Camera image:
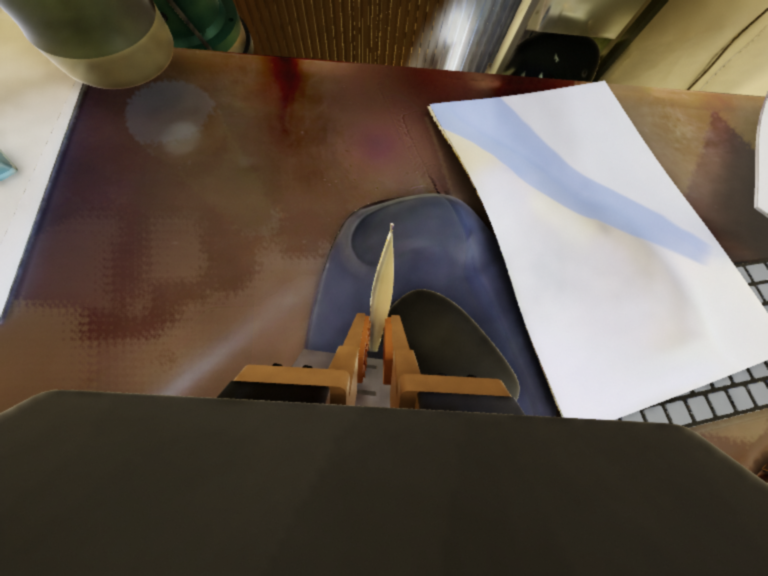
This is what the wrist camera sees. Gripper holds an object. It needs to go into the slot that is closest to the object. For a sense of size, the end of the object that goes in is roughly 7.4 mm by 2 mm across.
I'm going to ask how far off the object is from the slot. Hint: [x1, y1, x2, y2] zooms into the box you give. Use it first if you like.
[320, 270, 420, 370]
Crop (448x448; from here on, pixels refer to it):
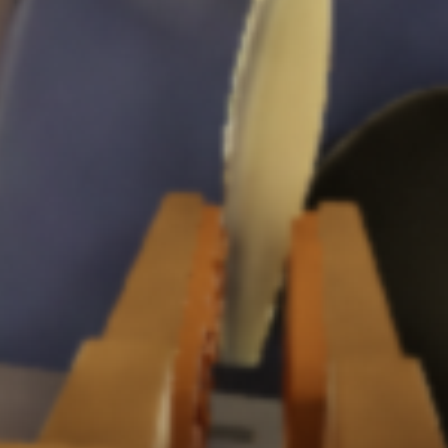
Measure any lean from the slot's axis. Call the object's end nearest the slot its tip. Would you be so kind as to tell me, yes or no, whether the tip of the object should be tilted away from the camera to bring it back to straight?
No
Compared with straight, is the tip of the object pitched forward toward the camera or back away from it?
The tip is pitched back away from the camera.
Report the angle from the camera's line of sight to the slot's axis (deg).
59 degrees
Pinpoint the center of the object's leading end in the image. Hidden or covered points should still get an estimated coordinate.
[239, 361]
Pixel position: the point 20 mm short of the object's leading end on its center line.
[259, 228]
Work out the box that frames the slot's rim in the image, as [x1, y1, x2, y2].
[184, 420, 257, 444]
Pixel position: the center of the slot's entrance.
[221, 432]
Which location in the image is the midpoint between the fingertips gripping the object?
[258, 253]
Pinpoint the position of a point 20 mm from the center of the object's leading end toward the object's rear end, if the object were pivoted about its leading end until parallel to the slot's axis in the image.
[263, 204]
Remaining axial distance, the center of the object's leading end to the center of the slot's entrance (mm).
10 mm
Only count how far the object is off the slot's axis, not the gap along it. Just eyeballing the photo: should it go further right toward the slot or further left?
It should go further left.
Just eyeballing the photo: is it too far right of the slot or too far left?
It's too far right.
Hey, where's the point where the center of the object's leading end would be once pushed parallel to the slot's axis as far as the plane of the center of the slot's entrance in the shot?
[228, 432]
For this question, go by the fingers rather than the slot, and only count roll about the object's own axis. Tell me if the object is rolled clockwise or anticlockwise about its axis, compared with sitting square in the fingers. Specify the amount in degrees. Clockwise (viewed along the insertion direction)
Can't tell exactly from this view: somewhere between 21 degrees clockwise and 11 degrees anticlockwise. I'd look again from closer, or from another side.
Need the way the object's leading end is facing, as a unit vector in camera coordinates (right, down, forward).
[-0.13, 0.86, 0.49]
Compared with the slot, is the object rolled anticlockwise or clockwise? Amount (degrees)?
Unclear from this view: somewhere between 3 degrees clockwise and 29 degrees anticlockwise. I'd look again from closer, or from another side.
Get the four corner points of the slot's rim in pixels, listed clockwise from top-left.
[187, 420], [257, 429], [256, 444], [184, 434]
